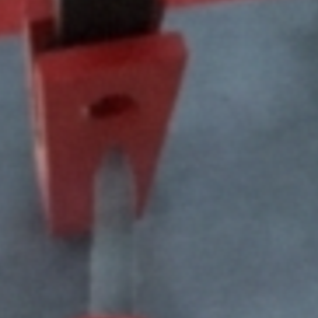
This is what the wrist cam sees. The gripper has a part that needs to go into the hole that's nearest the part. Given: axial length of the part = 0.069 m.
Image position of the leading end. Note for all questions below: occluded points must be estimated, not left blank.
(115, 147)
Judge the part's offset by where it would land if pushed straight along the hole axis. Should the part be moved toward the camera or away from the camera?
toward the camera
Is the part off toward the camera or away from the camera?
away from the camera
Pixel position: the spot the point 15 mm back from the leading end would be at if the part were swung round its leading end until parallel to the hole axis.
(140, 233)
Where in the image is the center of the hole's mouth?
(112, 110)
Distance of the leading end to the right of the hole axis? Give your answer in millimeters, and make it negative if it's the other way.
-1.1
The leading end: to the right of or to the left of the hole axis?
left
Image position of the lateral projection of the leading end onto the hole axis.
(118, 131)
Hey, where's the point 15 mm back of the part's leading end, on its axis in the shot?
(114, 225)
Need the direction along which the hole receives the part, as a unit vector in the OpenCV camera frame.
[-0.25, -0.83, 0.50]
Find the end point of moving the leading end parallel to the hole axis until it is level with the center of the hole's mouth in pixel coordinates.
(109, 126)
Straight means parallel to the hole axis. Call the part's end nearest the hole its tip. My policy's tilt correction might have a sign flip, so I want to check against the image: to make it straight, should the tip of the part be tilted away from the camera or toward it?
The tip should be tilted toward the camera.
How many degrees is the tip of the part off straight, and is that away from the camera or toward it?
16.5°, away from the camera
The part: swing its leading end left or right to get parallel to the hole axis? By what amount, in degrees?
13.0° left
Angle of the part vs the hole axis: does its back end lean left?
yes
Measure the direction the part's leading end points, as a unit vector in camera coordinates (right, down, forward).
[0.02, -0.70, 0.71]
